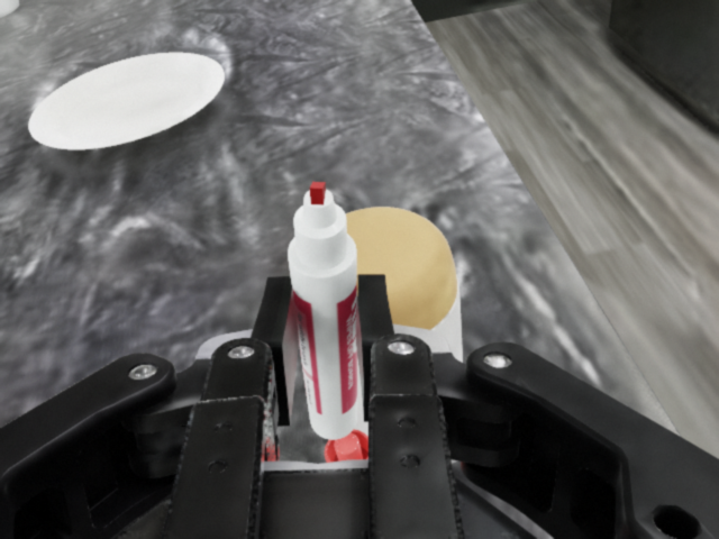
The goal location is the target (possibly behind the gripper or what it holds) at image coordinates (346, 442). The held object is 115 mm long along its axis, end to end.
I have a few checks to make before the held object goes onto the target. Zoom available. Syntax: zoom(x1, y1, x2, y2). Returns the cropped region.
zoom(260, 340, 420, 500)
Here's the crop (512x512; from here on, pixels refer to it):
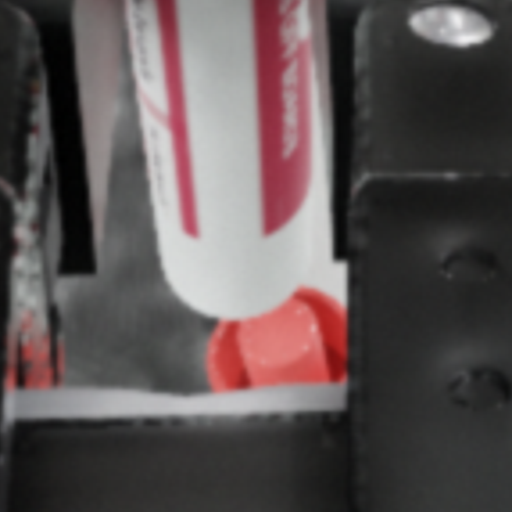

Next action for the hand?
Swing the held object's top 5.4 degrees left and 10.8 degrees away from the camera, pivoting on its lower end. Shift the held object 2 mm right. Then guide it straight on.

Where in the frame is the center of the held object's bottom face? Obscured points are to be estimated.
[236, 250]

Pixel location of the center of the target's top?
[276, 329]

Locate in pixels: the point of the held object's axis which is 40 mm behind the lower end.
[223, 65]

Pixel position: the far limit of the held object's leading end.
[219, 183]

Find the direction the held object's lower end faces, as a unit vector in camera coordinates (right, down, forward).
[0.00, 0.63, 0.78]

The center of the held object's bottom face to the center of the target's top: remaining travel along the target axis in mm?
17 mm

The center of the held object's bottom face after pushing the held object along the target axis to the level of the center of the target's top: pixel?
[260, 334]
